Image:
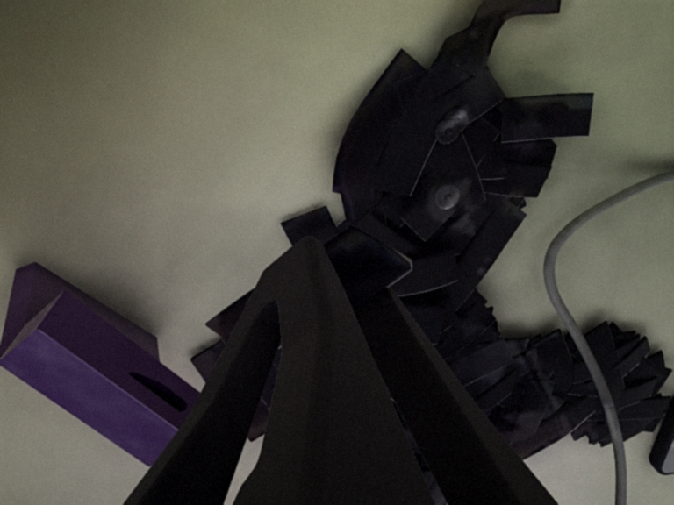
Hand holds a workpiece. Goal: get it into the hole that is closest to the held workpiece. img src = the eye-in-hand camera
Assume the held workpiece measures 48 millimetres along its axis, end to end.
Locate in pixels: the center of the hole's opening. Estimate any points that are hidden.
(158, 388)
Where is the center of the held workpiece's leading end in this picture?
(231, 342)
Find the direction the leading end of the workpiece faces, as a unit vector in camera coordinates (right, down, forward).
[-0.70, 0.44, 0.56]
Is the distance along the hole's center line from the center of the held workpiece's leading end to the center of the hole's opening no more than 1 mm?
No
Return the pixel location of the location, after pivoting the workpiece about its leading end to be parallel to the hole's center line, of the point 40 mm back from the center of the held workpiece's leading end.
(362, 258)
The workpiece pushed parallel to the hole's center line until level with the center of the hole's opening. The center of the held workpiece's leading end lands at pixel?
(151, 394)
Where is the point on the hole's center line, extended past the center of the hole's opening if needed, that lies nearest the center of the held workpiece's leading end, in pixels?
(238, 337)
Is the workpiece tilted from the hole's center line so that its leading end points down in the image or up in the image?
Up
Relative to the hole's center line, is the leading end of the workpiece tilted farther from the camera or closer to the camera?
Farther
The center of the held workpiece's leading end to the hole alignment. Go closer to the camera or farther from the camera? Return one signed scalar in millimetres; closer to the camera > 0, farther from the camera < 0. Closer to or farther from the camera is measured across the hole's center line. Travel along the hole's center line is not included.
-3
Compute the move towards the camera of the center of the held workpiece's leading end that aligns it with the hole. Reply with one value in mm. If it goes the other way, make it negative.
-3
